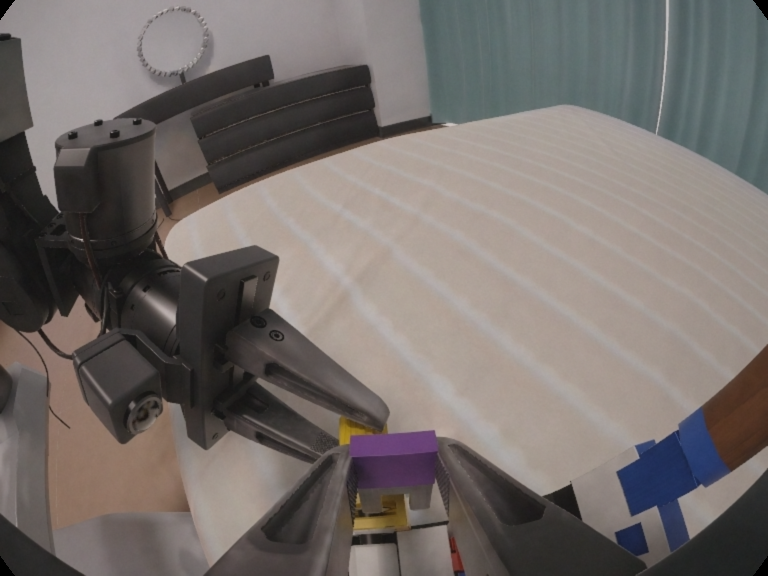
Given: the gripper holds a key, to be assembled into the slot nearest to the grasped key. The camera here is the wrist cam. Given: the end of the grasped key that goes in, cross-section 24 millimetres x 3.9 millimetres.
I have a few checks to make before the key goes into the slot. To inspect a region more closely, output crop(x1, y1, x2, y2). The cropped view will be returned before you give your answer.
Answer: crop(270, 366, 480, 576)
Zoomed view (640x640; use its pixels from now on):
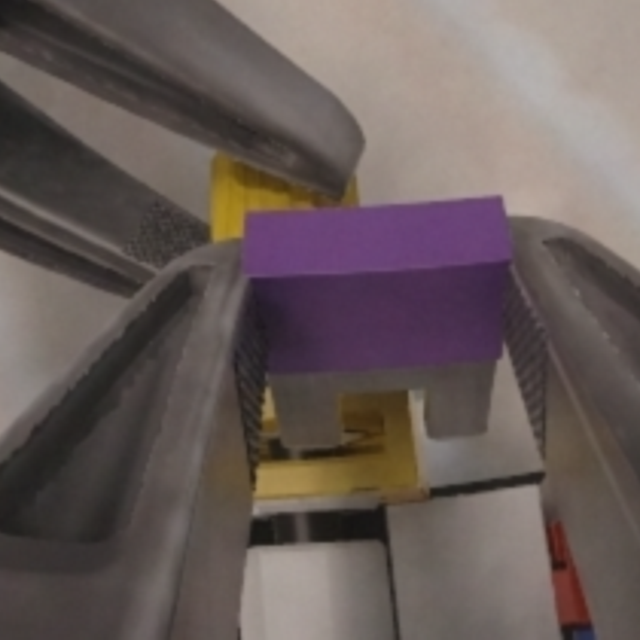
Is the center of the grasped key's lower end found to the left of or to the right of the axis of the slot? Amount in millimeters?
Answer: 13 mm right
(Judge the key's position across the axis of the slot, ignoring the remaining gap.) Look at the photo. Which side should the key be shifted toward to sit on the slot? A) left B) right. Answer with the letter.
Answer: A
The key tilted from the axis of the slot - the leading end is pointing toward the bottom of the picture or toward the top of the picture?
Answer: Down
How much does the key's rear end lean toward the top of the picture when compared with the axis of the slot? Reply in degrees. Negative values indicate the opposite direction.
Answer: +18
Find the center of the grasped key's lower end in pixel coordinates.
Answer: (384, 439)
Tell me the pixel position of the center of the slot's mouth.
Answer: (283, 442)
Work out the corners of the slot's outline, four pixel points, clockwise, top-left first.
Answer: (186, 424), (380, 410), (385, 457), (187, 470)
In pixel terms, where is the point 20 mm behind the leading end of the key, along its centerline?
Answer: (381, 360)
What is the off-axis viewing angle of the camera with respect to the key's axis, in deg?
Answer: 26
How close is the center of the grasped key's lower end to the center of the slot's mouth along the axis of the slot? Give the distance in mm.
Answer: Unclear when looking along the axis: roughly 0 to 12 mm. A side view would settle it.
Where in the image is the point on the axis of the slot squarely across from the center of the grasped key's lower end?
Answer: (279, 440)
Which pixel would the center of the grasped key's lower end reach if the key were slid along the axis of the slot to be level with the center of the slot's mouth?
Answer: (385, 442)
